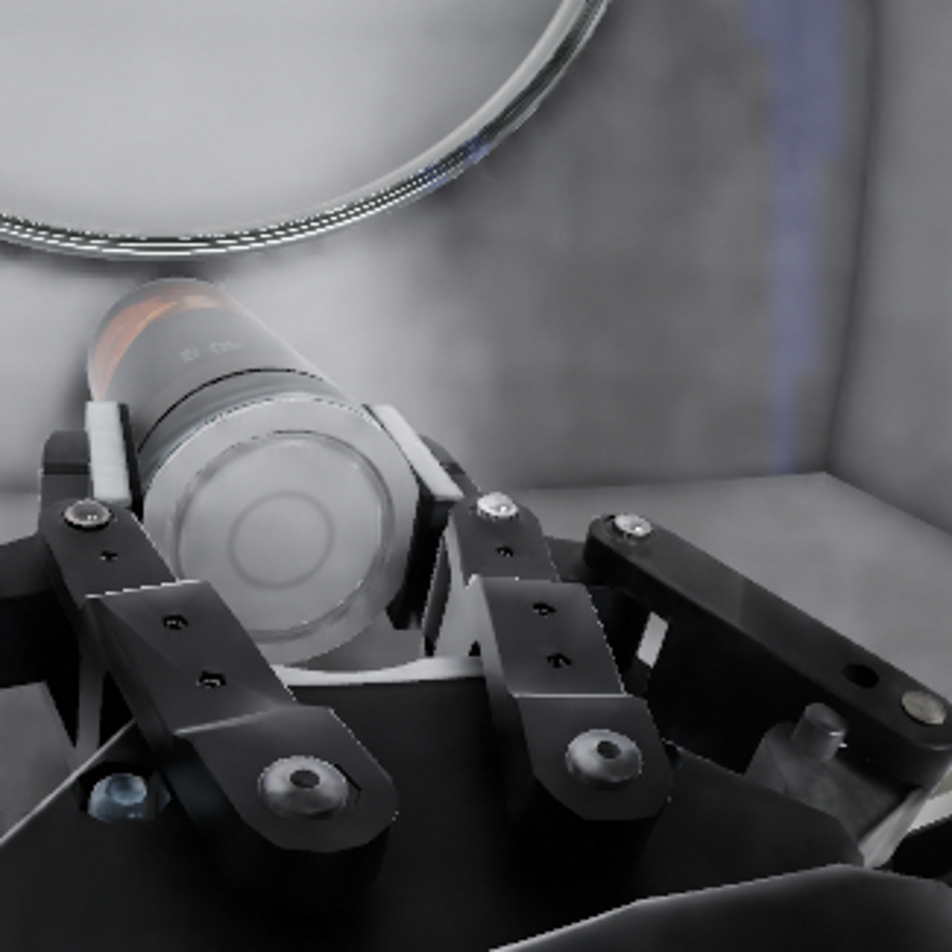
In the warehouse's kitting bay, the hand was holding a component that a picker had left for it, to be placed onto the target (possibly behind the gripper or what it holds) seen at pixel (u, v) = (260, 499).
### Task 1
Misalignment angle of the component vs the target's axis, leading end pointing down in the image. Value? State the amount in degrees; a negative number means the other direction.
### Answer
-3
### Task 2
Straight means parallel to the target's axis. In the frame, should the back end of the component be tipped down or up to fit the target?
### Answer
up
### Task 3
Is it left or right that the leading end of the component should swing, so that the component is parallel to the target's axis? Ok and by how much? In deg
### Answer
1 degree left
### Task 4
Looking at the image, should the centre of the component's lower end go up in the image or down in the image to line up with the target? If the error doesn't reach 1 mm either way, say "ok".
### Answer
ok
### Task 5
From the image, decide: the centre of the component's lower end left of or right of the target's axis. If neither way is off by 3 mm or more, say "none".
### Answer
none
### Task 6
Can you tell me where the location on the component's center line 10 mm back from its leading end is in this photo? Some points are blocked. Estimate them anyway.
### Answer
(277, 532)
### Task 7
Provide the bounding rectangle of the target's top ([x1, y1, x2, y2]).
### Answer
[127, 367, 387, 620]
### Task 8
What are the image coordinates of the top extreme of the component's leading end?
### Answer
(271, 370)
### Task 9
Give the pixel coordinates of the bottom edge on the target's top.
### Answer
(251, 620)
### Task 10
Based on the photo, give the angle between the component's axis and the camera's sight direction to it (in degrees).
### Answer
27
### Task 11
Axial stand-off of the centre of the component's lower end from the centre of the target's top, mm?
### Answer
2.3 mm
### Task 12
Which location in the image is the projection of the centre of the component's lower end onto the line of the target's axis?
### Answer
(263, 505)
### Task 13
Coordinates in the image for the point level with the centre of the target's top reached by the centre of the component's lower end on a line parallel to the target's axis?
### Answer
(258, 497)
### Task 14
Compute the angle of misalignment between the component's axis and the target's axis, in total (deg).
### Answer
3
